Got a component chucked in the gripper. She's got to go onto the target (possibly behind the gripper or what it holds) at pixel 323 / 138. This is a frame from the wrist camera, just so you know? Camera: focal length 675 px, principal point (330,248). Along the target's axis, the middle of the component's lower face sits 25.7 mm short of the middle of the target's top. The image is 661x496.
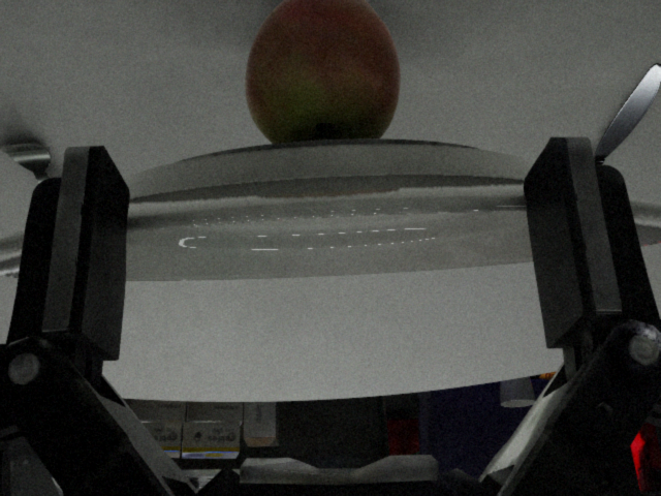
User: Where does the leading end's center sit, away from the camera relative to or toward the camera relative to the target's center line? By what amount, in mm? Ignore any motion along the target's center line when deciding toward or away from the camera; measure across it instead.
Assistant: toward, 7.4 mm
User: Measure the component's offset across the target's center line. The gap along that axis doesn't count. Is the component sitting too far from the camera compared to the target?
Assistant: No
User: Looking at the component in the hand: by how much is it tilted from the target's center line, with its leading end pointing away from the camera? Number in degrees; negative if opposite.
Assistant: -20
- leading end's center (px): (325,183)
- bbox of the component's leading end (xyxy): [142, 138, 508, 209]
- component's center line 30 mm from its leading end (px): (329,258)
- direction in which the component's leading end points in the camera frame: [-0.05, -1.00, 0.09]
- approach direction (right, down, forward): [-0.04, -0.91, 0.41]
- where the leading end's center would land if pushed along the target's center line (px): (323,128)
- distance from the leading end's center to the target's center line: 7.4 mm
